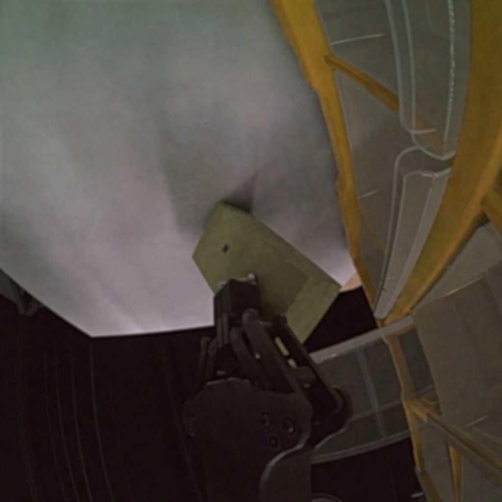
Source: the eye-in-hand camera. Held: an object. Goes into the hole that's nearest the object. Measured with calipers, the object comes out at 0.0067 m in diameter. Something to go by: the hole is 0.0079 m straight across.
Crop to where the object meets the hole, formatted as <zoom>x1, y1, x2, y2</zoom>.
<zoom>190, 220, 290, 320</zoom>
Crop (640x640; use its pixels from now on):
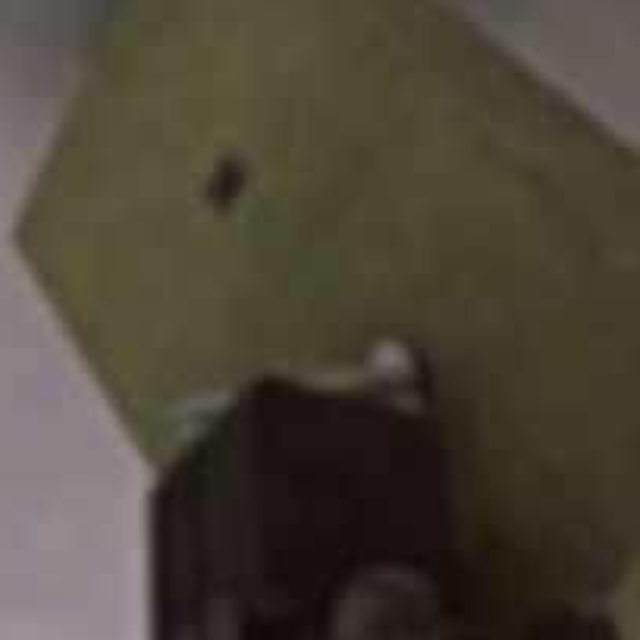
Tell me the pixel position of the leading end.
(394, 382)
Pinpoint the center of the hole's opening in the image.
(403, 391)
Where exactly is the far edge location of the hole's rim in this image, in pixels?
(374, 386)
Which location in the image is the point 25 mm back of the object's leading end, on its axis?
(156, 427)
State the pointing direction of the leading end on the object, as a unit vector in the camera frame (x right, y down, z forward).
[0.72, -0.06, 0.69]
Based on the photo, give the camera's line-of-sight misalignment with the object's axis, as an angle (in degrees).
47 degrees
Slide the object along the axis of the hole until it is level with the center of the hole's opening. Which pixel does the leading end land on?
(421, 387)
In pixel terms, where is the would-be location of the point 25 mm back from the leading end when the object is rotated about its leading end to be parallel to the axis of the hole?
(150, 335)
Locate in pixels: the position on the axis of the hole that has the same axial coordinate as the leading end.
(376, 386)
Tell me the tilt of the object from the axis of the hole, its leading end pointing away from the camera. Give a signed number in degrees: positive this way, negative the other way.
4
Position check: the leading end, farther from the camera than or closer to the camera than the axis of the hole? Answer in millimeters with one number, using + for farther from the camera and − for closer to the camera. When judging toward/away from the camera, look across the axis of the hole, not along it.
-2.3
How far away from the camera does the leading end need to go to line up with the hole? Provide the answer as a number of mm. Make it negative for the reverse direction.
2.3
